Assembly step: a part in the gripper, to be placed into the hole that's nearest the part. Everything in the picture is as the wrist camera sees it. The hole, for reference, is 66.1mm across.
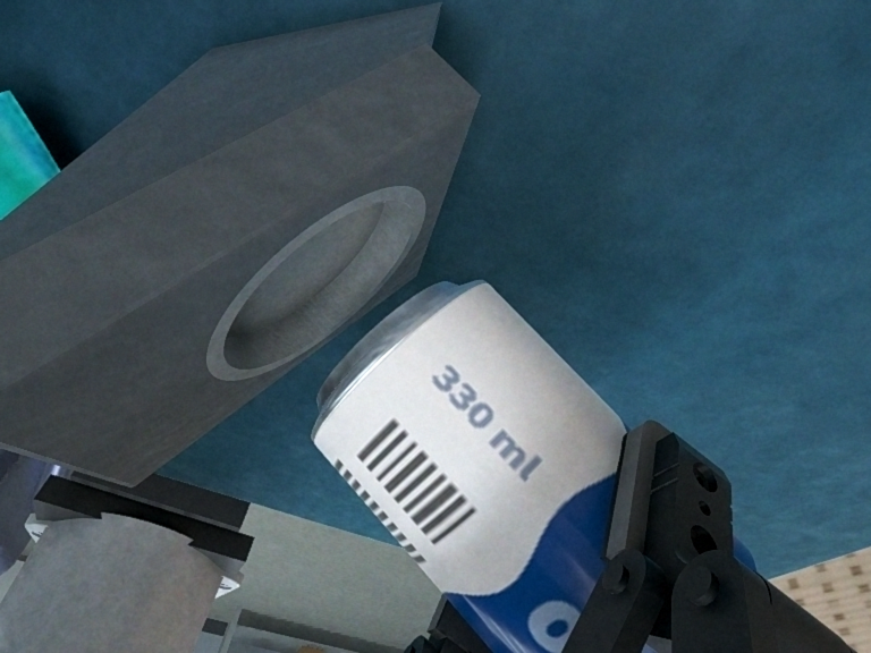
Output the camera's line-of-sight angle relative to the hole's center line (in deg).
70.5
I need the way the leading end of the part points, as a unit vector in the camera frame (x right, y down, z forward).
[-0.68, -0.72, 0.15]
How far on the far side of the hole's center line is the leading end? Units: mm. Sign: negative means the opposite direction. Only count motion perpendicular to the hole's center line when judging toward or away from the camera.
4.4
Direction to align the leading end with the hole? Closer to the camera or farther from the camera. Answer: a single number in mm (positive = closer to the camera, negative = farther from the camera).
4.4
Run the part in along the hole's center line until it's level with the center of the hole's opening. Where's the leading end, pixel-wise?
[336, 288]
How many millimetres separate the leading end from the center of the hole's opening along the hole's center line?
21.9 mm
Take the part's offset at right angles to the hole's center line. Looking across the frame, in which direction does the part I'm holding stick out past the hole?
To the right.
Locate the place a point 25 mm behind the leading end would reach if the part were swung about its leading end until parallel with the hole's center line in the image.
[445, 408]
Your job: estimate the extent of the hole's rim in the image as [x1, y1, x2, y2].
[224, 201, 414, 369]
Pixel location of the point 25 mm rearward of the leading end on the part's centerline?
[445, 408]
